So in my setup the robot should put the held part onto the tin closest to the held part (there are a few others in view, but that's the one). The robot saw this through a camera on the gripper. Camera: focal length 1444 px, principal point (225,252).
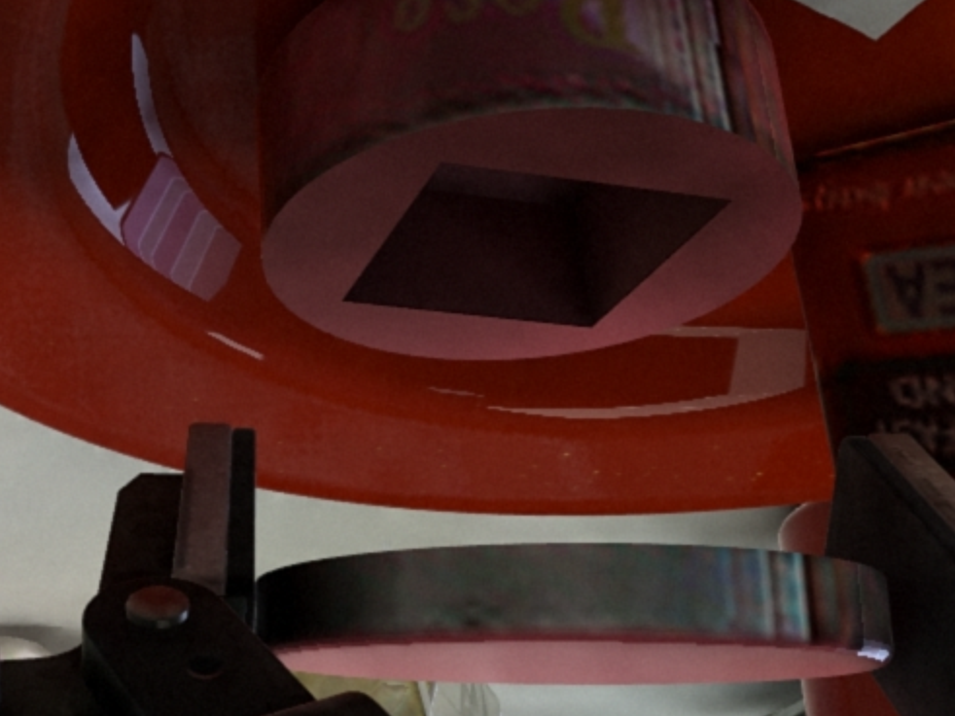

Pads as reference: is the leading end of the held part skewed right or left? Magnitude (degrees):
Left, 0.3°
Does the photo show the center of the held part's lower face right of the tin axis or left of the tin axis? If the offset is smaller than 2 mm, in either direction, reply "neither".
neither
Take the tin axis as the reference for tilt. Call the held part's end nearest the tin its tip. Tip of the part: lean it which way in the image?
Left
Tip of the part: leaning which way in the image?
Right
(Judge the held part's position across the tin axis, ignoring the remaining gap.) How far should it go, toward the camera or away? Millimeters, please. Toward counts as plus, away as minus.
-4 mm
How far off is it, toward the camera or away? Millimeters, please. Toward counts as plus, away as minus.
+4 mm
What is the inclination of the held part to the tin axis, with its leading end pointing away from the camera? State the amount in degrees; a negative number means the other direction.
-7.8
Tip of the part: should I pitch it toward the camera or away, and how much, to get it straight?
Away, 7.8°
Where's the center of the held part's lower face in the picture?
(556,587)
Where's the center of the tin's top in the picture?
(524,253)
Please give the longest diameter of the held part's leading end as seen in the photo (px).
629 px
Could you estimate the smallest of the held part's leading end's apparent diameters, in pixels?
76 px
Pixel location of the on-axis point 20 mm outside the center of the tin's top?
(541,403)
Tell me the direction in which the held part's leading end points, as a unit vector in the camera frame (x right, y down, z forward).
[0.02, -0.94, 0.34]
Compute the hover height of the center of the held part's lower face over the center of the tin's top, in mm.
43 mm
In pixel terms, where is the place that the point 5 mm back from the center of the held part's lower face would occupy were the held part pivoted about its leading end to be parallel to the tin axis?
(562,634)
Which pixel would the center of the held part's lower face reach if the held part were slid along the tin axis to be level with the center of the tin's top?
(518,240)
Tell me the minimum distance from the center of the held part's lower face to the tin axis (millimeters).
4 mm
